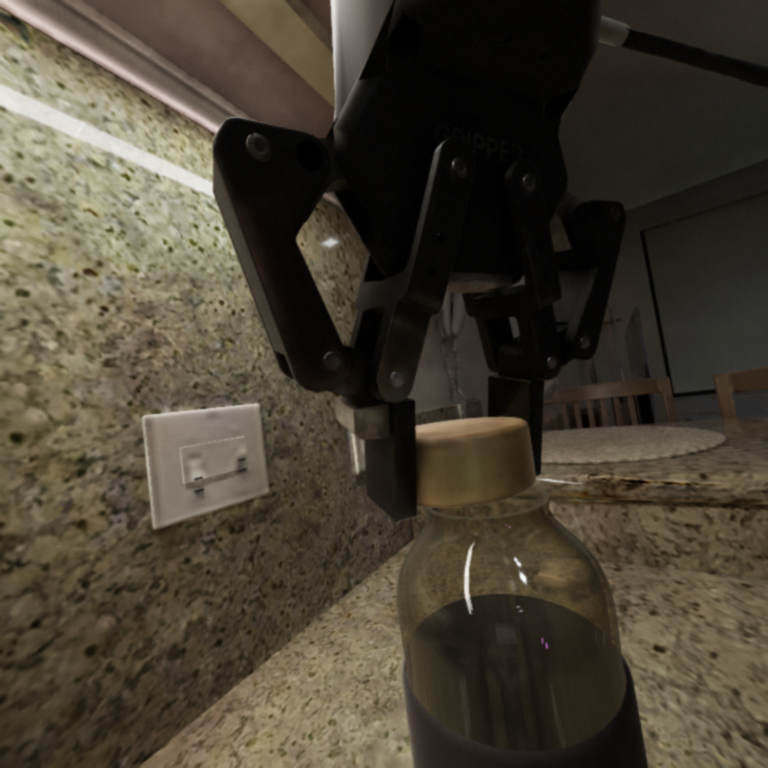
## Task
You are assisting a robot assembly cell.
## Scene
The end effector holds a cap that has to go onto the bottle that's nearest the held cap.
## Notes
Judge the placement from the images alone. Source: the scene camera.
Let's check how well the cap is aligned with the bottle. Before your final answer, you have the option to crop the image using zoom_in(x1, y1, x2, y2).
zoom_in(350, 330, 640, 620)
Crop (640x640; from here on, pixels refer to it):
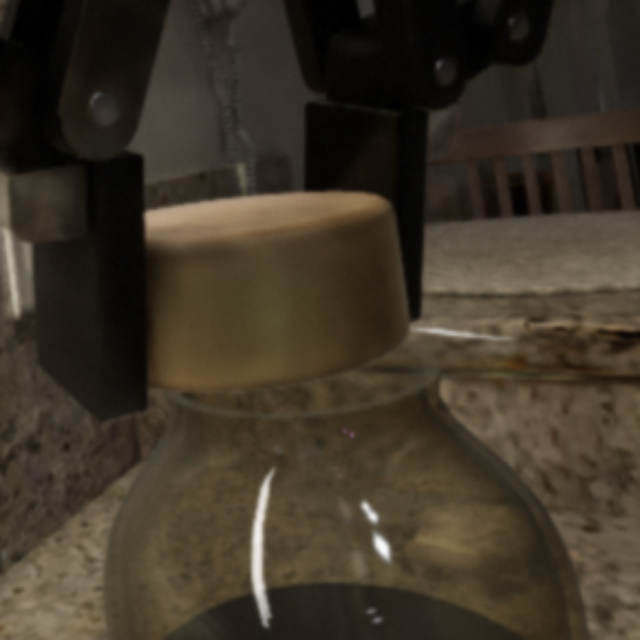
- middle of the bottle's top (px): [294, 369]
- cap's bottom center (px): [246, 342]
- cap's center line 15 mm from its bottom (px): [233, 250]
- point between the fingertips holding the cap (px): [236, 362]
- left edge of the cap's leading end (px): [95, 354]
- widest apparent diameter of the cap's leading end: 318 px
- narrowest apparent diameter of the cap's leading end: 90 px
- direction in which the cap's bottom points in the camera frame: [0.13, 0.99, -0.03]
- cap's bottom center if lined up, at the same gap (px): [291, 347]
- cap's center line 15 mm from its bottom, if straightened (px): [232, 250]
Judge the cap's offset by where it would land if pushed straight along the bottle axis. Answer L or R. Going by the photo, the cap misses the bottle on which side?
L
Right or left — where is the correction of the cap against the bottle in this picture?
Right
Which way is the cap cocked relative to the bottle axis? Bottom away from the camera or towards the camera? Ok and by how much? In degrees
1 deg away
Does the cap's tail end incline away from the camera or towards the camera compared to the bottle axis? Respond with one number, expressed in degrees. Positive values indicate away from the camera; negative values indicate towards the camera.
-1
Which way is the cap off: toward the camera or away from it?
Away from the camera, 5.3 mm.
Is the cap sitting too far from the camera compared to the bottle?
Yes
